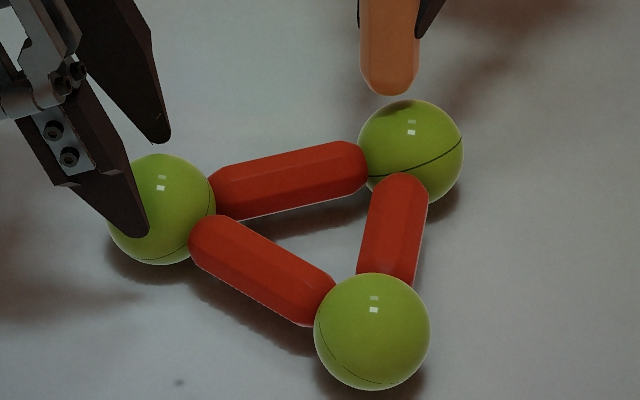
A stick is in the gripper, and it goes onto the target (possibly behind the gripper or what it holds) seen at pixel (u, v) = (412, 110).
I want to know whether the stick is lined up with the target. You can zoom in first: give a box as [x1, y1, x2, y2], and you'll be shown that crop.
[260, 0, 450, 190]
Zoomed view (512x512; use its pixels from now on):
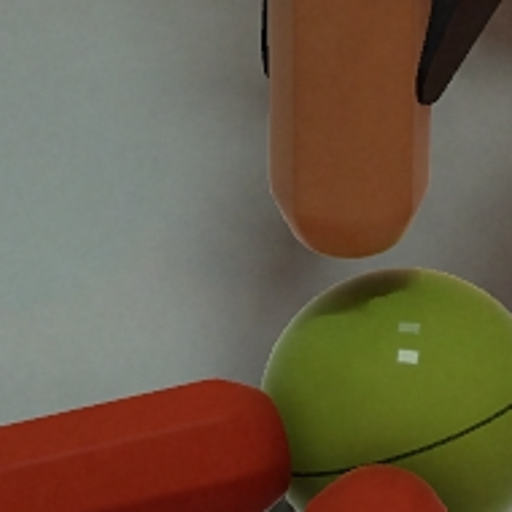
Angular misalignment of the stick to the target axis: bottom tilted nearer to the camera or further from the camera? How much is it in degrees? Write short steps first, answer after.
If it were straight, the stick would be seen about 52° from end-on
It's seen about 58° from end-on
Its back end leans 58 - 52 = 6° further from the camera, so its bottom points nearer to the camera
So: nearer, 6°
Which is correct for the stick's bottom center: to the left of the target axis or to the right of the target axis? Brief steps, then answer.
Bottom at (349, 232), target at (412, 298)
Gap along the axis ≈ 4.0 mm
Pushed straight on, it lands at (347, 259)
Its miss has a component of 66.8 px to the left
Scale that way ≈ 8.52 px/mm
Offset = 66.8 / 8.52 = 7.8 mm
So: left
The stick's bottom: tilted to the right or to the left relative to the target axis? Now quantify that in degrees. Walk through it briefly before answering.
Bottom at (349, 232)
20 mm back along its center line: (350, 85)
If it were straight, that would be at (357, 96)
The difference has a component of 8.6 px to the left
At about 8.65 px/mm, that's 8.6 / 8.65 = 1.0 mm
Its back end leans asin(1.0 / 20) = 3° that way, so its bottom points to the right
So: right, 3°
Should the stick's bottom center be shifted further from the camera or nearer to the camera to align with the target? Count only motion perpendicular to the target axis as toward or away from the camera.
nearer
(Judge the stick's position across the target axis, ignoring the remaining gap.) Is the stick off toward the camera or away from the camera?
away from the camera
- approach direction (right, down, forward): [-0.03, 0.76, 0.65]
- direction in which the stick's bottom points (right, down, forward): [0.01, 0.82, 0.57]
